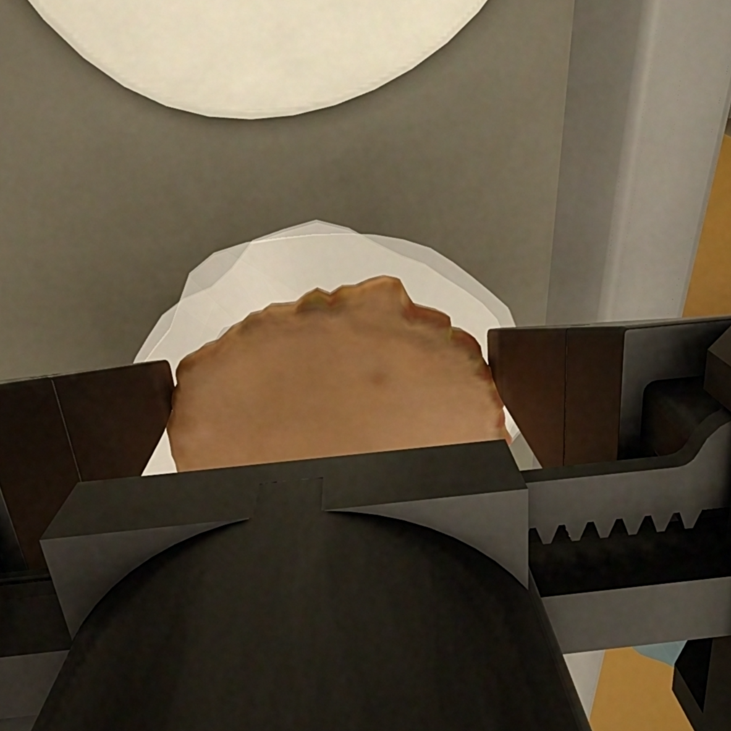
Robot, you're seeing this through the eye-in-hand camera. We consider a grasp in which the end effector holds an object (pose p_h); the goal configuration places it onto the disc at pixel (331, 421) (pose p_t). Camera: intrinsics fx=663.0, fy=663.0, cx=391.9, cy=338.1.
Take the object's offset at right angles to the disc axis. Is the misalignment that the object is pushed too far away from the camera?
No

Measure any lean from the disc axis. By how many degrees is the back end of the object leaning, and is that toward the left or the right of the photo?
6°, toward the left.

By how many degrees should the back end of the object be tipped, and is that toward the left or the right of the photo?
6°, toward the right.

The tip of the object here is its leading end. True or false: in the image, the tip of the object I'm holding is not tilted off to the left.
True
